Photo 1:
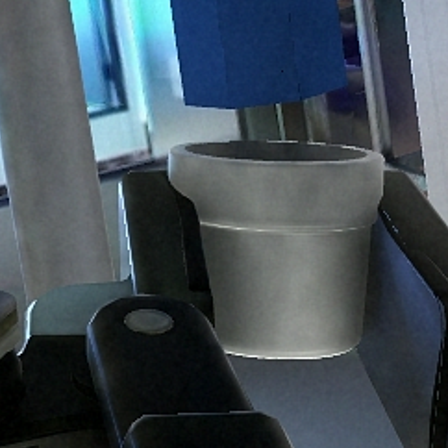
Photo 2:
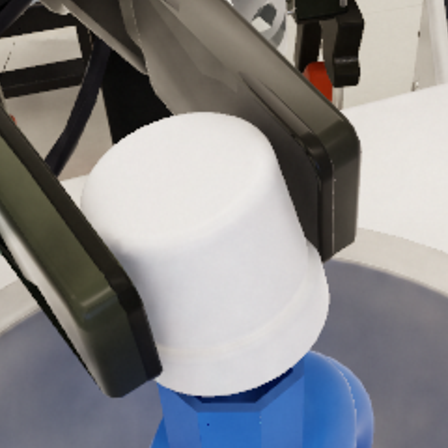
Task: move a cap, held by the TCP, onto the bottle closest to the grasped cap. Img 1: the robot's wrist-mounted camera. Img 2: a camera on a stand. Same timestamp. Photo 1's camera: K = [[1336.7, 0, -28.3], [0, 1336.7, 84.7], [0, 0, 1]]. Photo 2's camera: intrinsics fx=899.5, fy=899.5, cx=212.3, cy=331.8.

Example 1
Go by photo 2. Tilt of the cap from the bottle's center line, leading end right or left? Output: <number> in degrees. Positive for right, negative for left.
12
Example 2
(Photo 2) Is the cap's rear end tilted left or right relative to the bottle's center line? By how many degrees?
Left, 12°
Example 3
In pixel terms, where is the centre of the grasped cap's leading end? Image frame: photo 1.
[274, 150]
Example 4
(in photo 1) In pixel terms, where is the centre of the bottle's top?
[265, 90]
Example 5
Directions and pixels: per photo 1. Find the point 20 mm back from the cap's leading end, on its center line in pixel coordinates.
[270, 314]
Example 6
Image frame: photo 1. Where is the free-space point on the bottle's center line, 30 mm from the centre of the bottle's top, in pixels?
[299, 326]
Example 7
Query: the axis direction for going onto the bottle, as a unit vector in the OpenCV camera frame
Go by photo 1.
[-0.17, -0.97, -0.15]
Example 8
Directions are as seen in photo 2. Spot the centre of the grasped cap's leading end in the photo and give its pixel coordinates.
[227, 312]
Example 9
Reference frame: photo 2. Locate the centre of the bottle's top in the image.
[230, 351]
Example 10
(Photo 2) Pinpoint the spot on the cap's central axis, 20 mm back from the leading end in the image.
[180, 194]
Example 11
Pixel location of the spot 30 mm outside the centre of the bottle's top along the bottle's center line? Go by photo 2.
[216, 169]
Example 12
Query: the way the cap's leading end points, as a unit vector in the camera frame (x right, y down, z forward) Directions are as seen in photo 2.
[0.26, 0.62, 0.74]
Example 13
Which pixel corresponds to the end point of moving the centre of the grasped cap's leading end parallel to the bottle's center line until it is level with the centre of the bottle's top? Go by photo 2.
[230, 351]
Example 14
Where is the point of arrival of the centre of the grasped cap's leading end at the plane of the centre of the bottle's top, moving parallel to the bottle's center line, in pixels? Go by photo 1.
[265, 90]
